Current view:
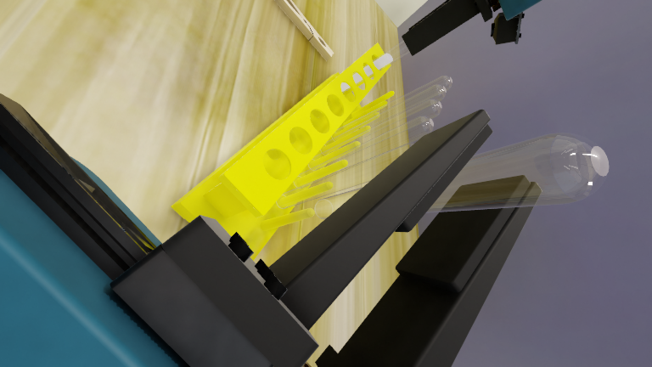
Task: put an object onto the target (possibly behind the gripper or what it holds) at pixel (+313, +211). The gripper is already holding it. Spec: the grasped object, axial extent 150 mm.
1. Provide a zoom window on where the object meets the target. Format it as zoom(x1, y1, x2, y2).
zoom(270, 170, 370, 270)
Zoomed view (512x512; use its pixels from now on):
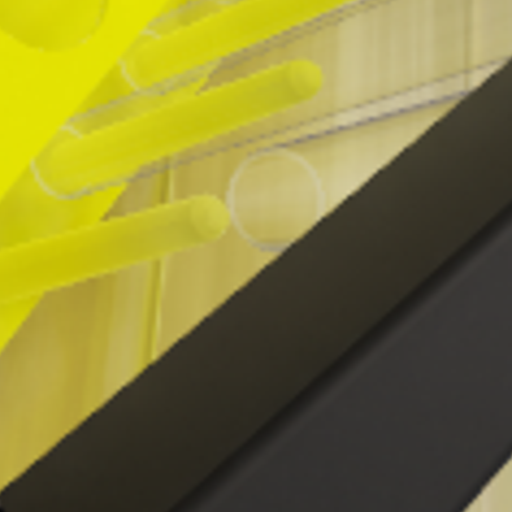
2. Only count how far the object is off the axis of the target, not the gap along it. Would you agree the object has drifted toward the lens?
No
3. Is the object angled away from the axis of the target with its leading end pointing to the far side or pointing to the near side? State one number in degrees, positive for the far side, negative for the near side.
24
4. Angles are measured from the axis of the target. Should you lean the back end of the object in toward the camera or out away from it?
away
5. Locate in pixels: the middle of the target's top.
(221, 213)
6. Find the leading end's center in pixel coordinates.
(276, 199)
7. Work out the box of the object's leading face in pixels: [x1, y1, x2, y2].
[226, 147, 324, 252]
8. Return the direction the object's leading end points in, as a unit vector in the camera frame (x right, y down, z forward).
[-0.35, 0.15, 0.92]
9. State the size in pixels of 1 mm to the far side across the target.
5.3
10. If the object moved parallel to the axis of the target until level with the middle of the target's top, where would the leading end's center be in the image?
(256, 205)
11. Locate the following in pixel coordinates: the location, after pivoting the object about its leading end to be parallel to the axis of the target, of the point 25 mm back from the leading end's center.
(405, 162)
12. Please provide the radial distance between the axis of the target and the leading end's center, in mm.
7 mm
